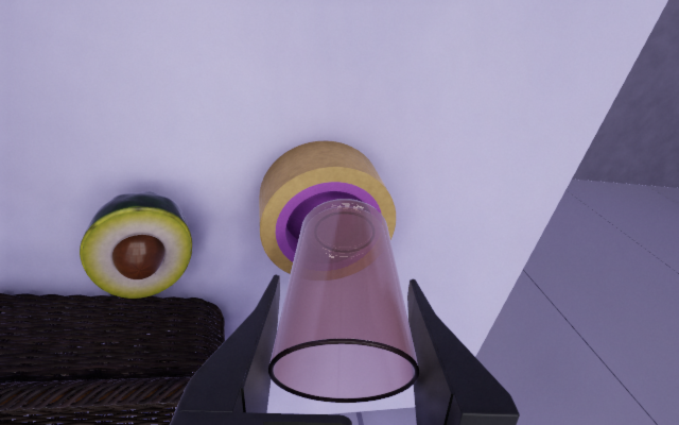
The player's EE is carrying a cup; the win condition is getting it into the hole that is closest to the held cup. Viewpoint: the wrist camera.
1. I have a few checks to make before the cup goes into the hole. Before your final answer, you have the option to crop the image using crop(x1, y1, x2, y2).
crop(210, 120, 510, 420)
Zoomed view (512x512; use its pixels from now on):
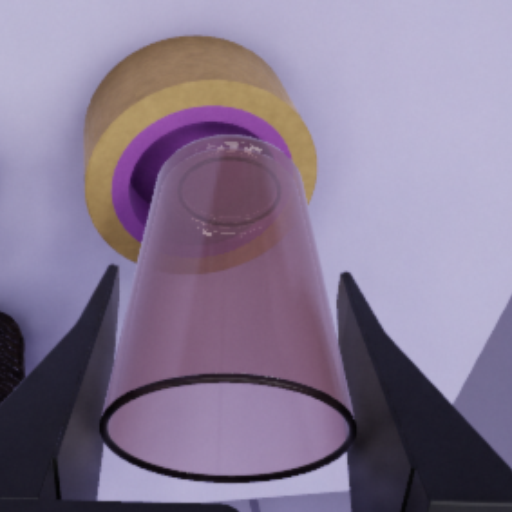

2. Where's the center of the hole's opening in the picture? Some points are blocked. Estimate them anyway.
(204, 187)

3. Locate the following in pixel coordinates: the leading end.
(229, 181)

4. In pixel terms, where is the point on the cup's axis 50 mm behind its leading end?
(228, 297)

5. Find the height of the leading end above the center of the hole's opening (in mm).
7.3 mm

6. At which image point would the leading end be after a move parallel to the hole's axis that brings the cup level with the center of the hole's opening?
(225, 170)

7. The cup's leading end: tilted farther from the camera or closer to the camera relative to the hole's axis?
closer

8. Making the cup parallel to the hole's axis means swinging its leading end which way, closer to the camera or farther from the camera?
farther

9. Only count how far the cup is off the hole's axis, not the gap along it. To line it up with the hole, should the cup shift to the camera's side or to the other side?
the other side
